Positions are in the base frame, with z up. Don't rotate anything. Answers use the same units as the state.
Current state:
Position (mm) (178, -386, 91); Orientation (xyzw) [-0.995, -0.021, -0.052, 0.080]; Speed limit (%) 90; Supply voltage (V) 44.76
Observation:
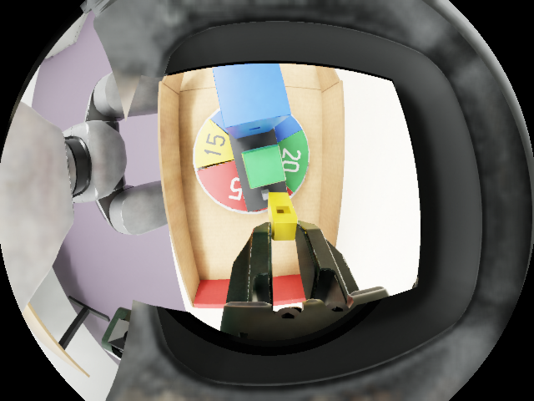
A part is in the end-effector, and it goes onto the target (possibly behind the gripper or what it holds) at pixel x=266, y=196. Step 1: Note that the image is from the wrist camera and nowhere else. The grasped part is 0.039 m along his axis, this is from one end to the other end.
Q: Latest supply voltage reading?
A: 44.76 V
